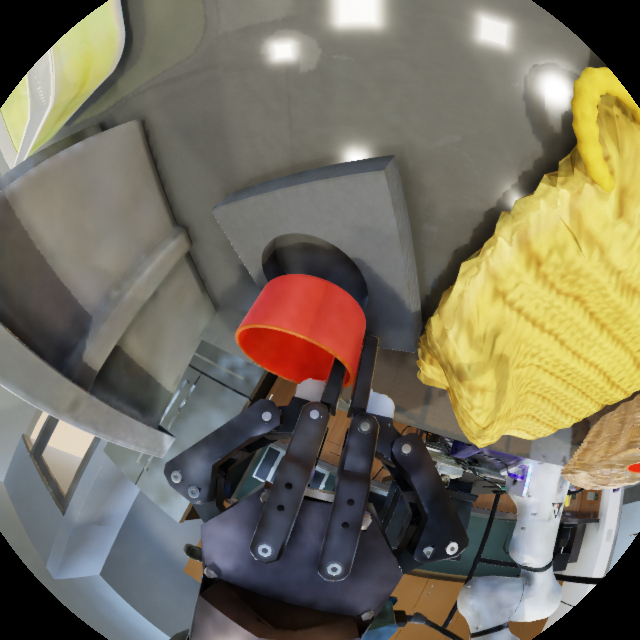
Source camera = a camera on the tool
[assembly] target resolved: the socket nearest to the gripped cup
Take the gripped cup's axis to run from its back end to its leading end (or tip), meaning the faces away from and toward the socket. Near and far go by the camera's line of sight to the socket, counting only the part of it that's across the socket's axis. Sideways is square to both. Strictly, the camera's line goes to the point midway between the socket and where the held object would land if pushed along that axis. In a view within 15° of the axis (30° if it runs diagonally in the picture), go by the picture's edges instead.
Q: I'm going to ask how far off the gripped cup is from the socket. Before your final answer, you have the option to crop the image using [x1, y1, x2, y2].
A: [220, 160, 410, 350]
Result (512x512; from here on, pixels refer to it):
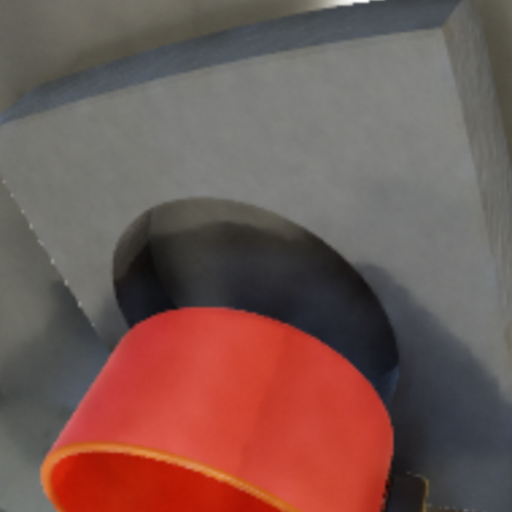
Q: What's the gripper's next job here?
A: Tilt the gripped cup's back end 6° left, pivoting on its leading end. Shift the gripped cup 0.91 cm left and 0.71 cm closer to the camera. Then slide it straight in.
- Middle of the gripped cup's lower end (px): (252, 406)
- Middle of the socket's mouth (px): (246, 331)
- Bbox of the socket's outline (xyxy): [112, 198, 399, 435]
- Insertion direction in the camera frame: [0.41, -0.75, 0.53]
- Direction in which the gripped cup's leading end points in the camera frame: [0.31, -0.79, 0.52]
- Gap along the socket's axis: 1.00 cm
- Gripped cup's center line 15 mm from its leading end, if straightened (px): (219, 462)
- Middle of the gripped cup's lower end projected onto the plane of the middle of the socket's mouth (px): (272, 371)
